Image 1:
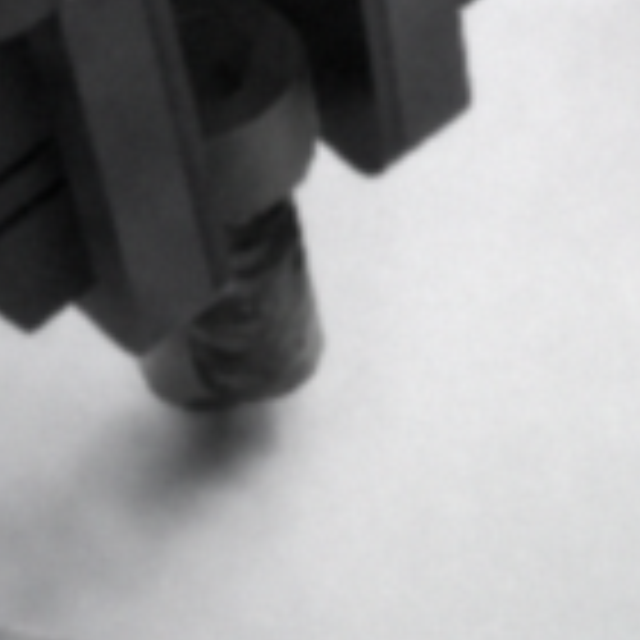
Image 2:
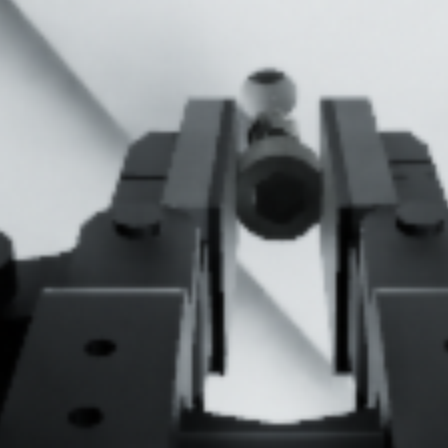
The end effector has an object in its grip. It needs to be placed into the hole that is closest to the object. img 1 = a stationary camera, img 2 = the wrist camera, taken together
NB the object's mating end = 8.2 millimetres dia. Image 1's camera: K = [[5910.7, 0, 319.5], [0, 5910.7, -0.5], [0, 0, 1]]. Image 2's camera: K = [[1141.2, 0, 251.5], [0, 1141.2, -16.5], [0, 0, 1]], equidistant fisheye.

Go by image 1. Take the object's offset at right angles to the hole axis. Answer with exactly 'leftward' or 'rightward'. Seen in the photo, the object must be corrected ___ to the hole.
leftward
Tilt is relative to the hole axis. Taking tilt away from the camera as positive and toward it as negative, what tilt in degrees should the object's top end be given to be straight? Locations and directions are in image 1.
-8°
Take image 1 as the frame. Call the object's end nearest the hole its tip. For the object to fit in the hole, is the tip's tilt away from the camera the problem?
No
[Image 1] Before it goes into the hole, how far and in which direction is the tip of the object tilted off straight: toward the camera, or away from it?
8° toward the camera
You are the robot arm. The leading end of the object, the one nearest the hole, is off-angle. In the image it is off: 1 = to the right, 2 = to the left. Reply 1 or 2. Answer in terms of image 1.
1
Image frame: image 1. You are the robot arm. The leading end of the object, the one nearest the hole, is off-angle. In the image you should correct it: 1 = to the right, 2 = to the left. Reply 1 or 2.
2
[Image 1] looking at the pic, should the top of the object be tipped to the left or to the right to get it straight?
right
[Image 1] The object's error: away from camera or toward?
Toward the camera.
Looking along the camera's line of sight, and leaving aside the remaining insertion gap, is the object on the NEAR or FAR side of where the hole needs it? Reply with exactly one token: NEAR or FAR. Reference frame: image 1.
NEAR
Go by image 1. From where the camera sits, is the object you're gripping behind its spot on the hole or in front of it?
In front
